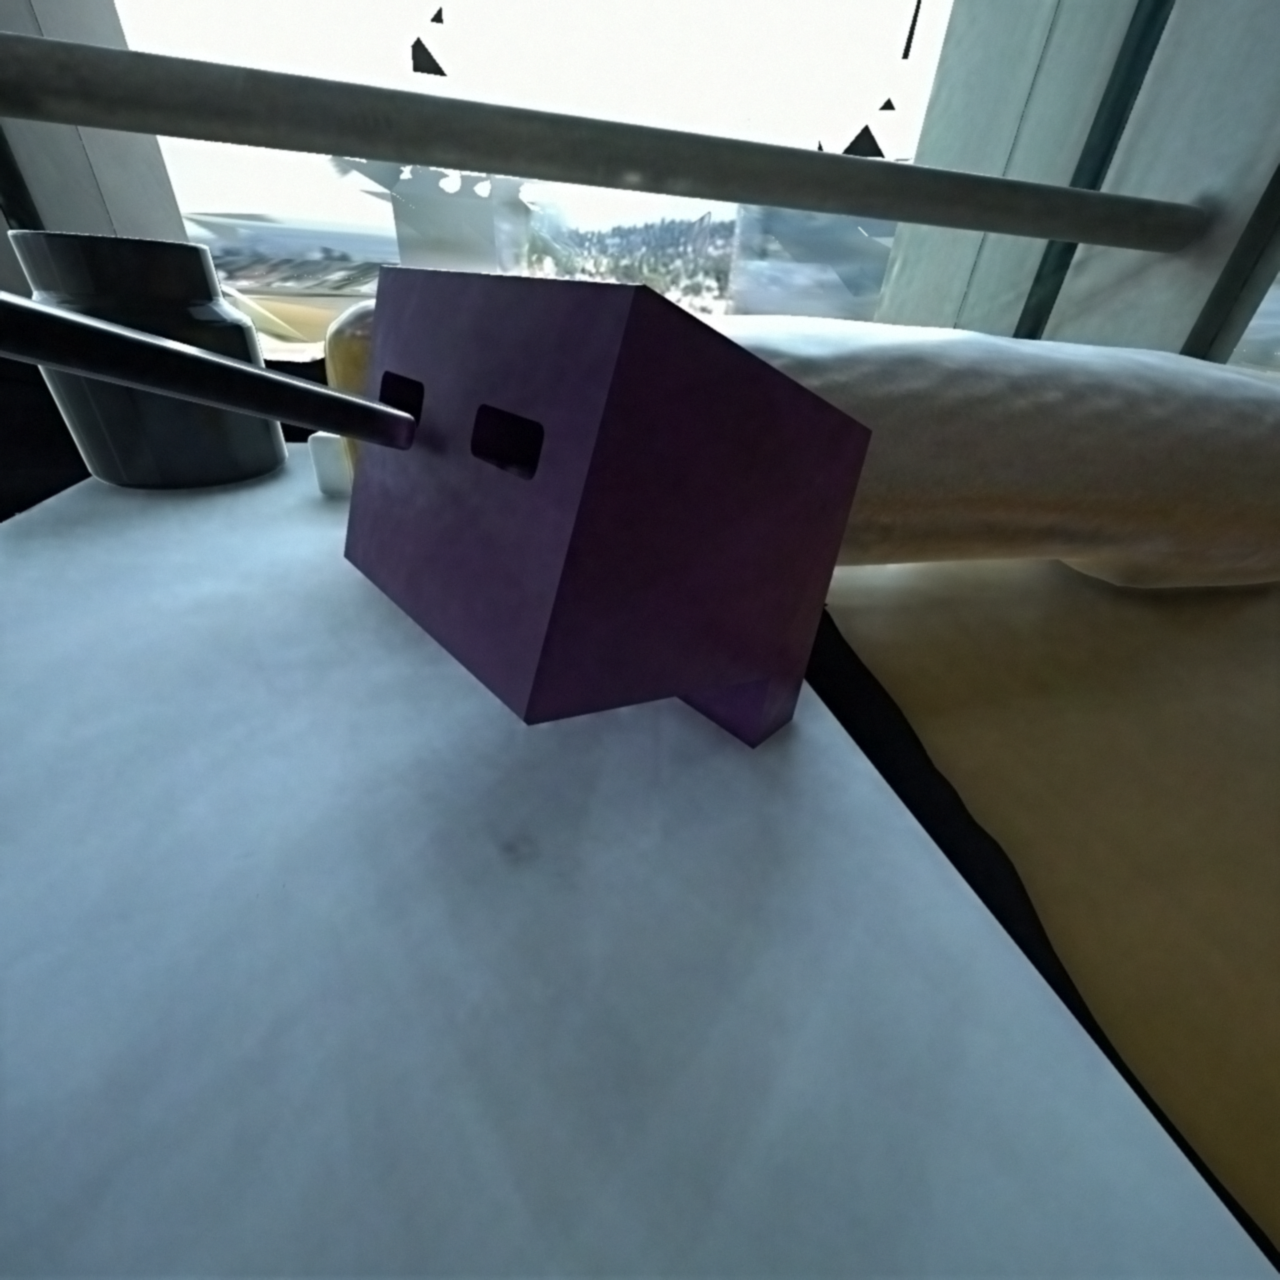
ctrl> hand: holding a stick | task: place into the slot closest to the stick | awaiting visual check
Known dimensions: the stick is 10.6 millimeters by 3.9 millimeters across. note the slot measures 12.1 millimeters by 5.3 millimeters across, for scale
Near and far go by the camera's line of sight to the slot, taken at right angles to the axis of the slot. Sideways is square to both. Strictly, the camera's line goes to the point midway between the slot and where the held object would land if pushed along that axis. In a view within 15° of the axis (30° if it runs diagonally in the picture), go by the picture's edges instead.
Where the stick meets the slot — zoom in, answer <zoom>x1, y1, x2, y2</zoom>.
<zoom>10, 20, 800, 810</zoom>
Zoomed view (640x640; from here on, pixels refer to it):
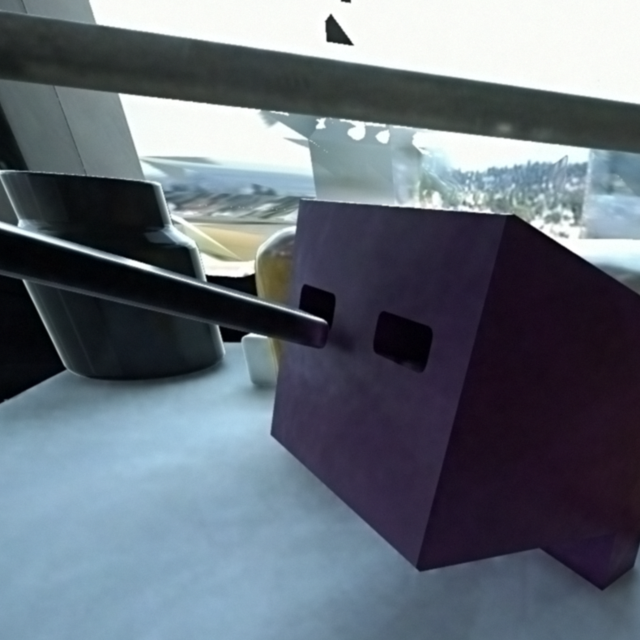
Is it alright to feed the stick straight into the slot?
No. Shift the stick 3 mm toward the top of the picture and 7 mm away from the viewer. Then push it straight in.
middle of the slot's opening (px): (316, 306)
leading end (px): (313, 329)
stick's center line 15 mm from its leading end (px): (185, 295)
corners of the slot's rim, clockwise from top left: (302, 282), (336, 294), (330, 332), (297, 317)
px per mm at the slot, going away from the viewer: 2.9
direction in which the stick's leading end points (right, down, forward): [0.66, -0.03, 0.75]
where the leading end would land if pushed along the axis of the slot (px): (333, 334)
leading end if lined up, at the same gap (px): (296, 301)
